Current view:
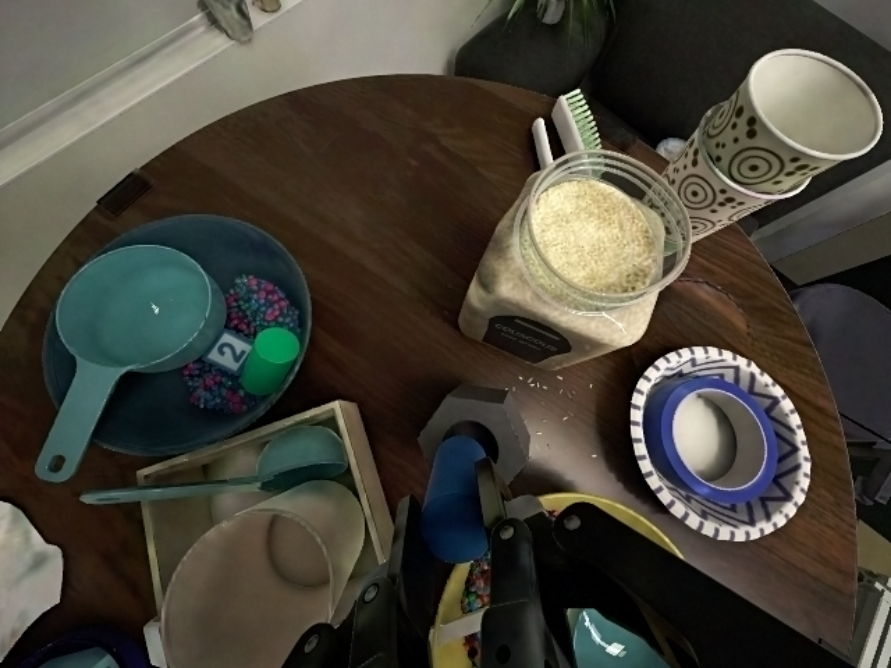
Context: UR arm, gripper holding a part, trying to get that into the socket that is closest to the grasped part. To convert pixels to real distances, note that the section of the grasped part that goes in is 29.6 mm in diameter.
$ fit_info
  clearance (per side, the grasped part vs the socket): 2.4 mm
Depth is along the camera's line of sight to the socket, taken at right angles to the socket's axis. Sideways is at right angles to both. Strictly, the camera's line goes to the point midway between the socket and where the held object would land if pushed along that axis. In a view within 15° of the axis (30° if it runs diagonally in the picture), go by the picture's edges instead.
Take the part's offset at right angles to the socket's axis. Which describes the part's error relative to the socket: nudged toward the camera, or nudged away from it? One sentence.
It's nudged away from the camera.
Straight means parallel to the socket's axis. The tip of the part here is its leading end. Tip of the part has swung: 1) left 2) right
1
